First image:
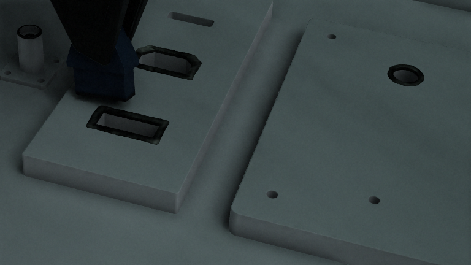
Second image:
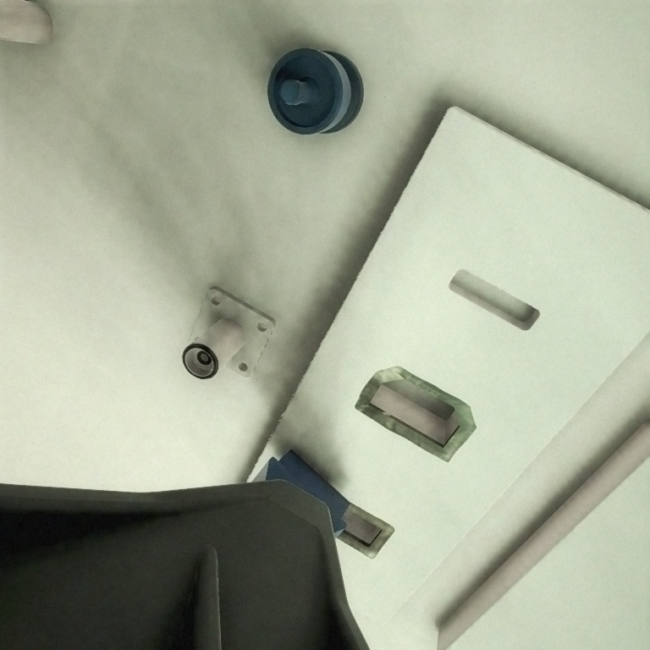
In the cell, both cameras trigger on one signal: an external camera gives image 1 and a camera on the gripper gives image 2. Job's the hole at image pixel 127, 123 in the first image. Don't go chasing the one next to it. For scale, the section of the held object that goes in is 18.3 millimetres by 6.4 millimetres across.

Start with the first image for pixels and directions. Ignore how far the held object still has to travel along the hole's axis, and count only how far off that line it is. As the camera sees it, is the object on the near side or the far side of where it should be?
the far side

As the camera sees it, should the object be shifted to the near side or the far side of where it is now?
the near side

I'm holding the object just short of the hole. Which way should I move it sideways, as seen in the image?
Right.

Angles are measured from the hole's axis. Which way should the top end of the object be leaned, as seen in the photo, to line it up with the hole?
Right

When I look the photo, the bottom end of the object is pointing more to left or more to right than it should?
right

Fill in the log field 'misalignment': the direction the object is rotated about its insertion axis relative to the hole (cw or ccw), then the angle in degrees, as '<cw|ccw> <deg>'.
cw 7

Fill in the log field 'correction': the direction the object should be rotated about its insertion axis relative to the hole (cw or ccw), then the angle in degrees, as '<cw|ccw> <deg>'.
ccw 7

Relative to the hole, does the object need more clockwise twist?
No.

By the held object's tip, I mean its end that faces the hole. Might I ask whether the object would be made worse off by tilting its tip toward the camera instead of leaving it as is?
Yes

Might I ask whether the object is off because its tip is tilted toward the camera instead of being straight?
Yes
